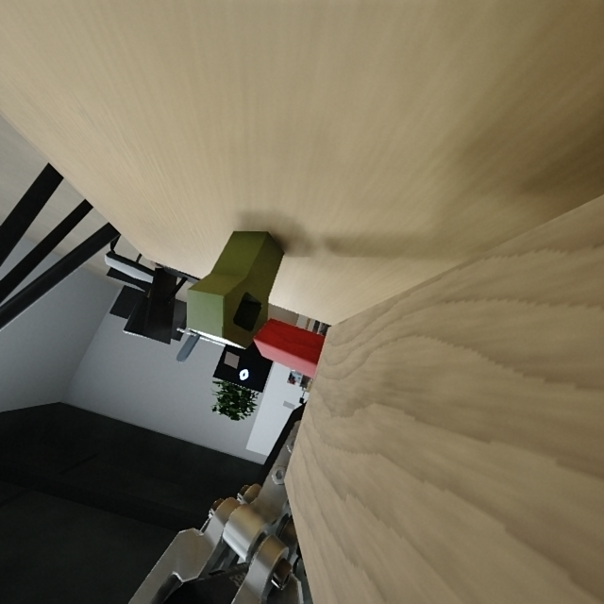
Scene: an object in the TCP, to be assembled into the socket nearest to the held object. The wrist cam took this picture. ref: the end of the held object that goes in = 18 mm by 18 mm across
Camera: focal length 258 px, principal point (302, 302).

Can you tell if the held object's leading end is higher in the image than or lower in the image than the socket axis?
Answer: lower
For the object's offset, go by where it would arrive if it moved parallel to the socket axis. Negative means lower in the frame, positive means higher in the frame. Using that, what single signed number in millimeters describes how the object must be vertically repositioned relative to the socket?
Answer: +11.5 mm
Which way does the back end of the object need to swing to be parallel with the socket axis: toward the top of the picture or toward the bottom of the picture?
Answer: up
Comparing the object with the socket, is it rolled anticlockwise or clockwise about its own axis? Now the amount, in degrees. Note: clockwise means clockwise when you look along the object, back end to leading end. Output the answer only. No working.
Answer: 22° clockwise
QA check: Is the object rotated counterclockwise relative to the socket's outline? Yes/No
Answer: No
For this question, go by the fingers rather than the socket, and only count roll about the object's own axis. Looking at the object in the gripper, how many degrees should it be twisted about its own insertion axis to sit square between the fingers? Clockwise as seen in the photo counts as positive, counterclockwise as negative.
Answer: -10°
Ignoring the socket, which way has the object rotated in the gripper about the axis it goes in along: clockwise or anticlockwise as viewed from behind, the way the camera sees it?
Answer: clockwise
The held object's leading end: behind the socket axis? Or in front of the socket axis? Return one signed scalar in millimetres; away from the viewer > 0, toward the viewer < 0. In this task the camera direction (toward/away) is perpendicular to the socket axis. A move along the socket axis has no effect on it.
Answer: 6.6
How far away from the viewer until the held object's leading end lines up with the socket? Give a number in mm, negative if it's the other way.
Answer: -6.6
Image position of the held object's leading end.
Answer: (265, 336)
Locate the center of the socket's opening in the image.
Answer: (248, 312)
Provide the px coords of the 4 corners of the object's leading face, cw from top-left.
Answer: (269, 315), (278, 334), (261, 356), (251, 338)
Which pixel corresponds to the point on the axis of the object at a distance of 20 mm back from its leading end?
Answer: (292, 346)
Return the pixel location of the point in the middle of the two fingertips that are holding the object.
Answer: (359, 365)
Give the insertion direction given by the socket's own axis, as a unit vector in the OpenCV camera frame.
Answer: [-0.87, -0.15, 0.47]
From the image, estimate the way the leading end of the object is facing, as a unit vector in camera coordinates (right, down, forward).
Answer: [-0.83, -0.23, 0.51]
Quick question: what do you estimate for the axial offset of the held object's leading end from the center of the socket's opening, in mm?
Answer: 11.9
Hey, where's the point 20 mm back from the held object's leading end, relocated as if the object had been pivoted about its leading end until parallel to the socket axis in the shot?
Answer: (293, 343)
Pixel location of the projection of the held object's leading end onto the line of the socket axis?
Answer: (264, 315)
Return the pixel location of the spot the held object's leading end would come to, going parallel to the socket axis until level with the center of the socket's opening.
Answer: (250, 332)
